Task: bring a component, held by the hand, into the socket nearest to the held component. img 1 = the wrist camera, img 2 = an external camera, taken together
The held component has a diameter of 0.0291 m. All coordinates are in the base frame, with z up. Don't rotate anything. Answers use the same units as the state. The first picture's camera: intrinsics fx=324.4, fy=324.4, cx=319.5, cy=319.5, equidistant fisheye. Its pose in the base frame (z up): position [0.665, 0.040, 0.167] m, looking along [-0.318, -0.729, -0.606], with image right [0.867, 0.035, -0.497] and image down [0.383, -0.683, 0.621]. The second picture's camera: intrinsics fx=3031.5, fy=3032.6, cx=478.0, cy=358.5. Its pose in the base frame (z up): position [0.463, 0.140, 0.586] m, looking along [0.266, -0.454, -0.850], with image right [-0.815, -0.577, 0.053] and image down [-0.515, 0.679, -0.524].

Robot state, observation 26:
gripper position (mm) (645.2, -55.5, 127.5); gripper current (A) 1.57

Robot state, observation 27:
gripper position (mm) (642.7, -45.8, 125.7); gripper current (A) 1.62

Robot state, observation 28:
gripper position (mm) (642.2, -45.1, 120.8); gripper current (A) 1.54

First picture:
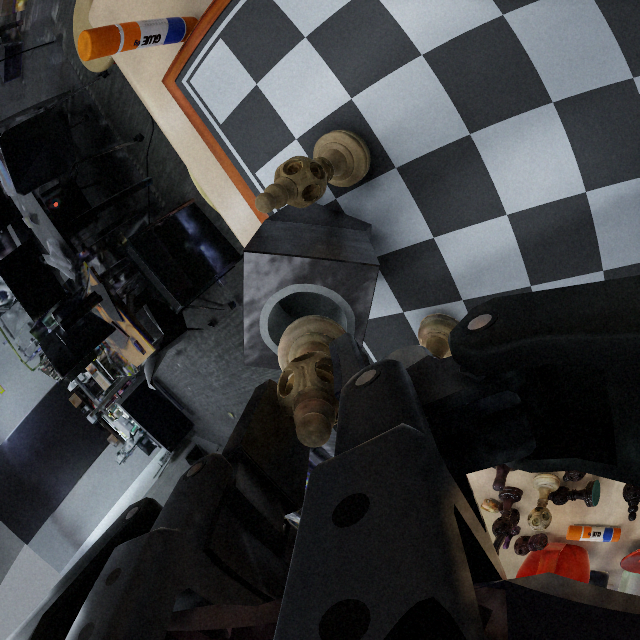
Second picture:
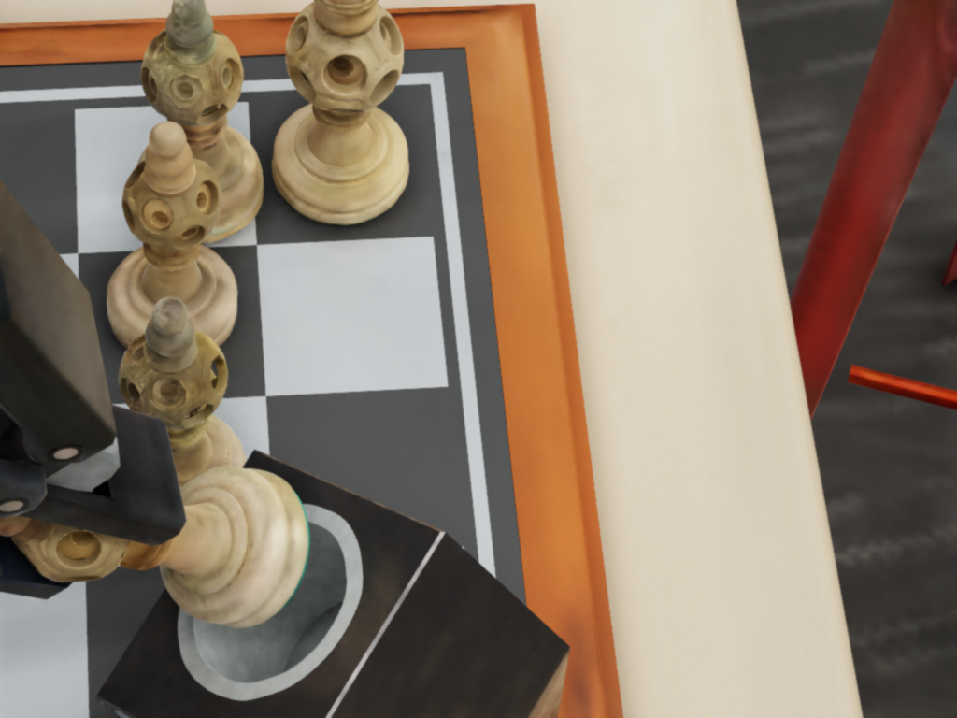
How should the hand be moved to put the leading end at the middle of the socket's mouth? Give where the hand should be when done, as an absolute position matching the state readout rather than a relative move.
(635.3, -40.9, 115.6)
